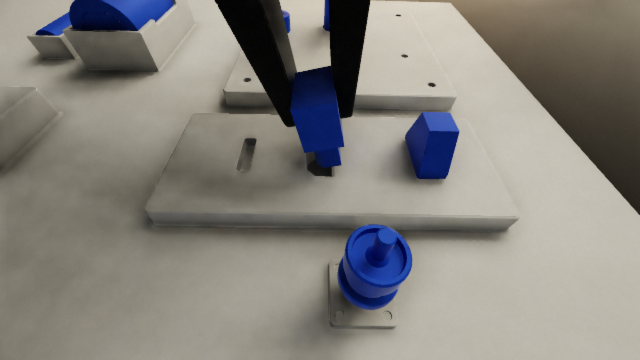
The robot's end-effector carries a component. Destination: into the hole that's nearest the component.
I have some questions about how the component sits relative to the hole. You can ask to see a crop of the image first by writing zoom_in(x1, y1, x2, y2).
zoom_in(240, 40, 390, 190)
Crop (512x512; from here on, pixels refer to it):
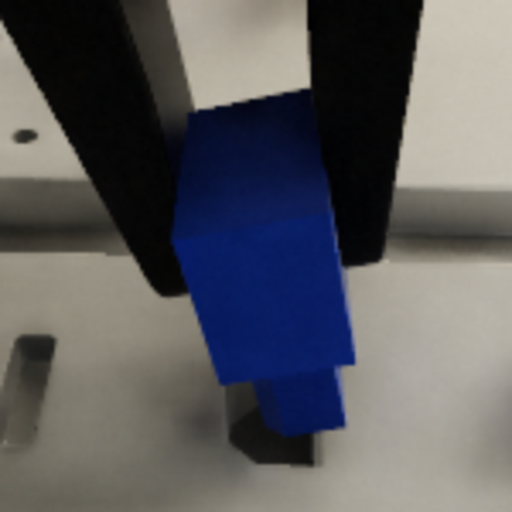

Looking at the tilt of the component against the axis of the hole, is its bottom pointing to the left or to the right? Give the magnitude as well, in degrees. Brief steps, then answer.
Bottom at (303, 377)
20 mm back along its center line: (263, 211)
If it were straight, that would be at (314, 213)
The difference has a component of 50.6 px to the left
At about 11.36 px/mm, that's 50.6 / 11.36 = 4.5 mm
Its tail end leans asin(4.5 / 20) = 13° that way, so its bottom points to the right
So: Right, 13°

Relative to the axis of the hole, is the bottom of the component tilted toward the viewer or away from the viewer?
Toward

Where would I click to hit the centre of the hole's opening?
(273, 397)

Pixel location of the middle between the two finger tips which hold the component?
(288, 275)

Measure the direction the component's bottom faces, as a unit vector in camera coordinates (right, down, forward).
[0.20, 0.65, 0.73]

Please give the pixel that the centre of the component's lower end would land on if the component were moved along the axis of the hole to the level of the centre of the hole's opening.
(301, 395)
